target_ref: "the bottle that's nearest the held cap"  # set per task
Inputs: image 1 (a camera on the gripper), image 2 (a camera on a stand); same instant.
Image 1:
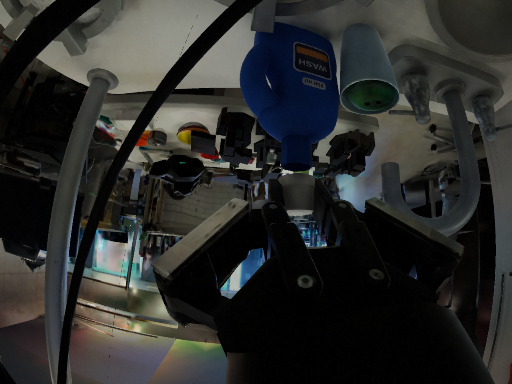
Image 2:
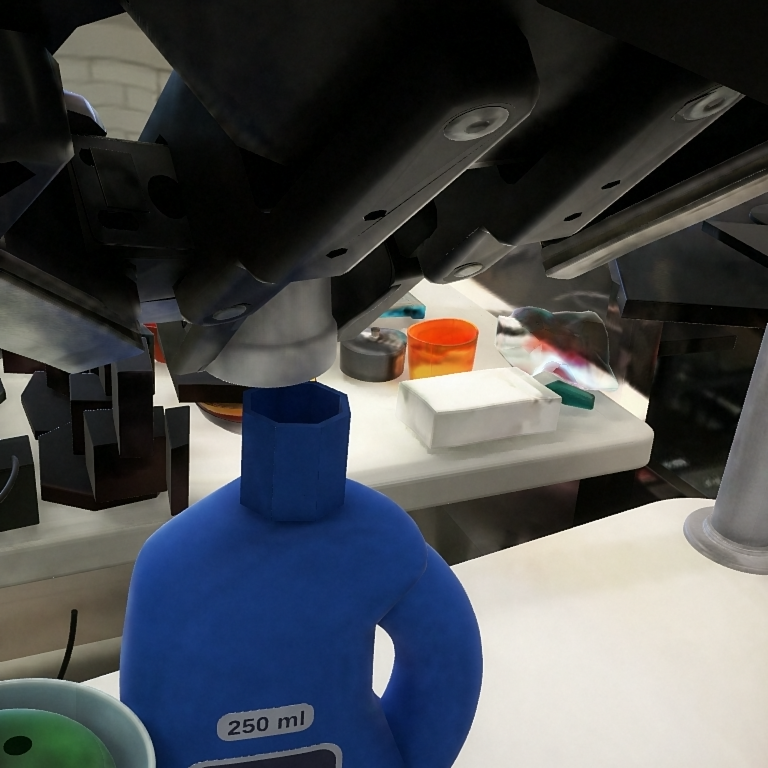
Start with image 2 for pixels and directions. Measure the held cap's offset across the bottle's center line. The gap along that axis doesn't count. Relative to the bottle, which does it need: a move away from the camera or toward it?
toward

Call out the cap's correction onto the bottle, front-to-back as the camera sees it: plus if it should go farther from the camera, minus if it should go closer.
-8.5 mm

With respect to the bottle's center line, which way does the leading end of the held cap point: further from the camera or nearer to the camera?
further

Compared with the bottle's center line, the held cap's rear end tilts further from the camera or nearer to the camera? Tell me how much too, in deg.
5.2° nearer

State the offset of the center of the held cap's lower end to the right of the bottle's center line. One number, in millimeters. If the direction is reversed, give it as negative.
-5.7

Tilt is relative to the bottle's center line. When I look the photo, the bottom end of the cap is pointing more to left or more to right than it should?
right

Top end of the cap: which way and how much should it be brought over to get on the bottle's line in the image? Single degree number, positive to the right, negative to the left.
1.9°
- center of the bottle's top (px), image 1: [296, 166]
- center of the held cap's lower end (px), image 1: [296, 179]
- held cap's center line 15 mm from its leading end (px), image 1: [297, 201]
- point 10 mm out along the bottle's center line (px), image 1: [295, 181]
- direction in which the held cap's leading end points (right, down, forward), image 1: [0.00, -0.96, 0.30]
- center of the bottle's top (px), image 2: [296, 402]
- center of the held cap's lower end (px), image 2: [266, 353]
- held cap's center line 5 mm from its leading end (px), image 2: [266, 328]
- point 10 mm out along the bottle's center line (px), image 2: [299, 350]
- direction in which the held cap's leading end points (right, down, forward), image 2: [-0.06, 0.86, 0.50]
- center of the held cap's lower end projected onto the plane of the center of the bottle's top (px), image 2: [265, 381]
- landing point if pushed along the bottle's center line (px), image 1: [296, 171]

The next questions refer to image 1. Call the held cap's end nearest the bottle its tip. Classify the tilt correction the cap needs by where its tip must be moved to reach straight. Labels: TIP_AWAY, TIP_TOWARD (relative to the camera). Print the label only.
TIP_TOWARD
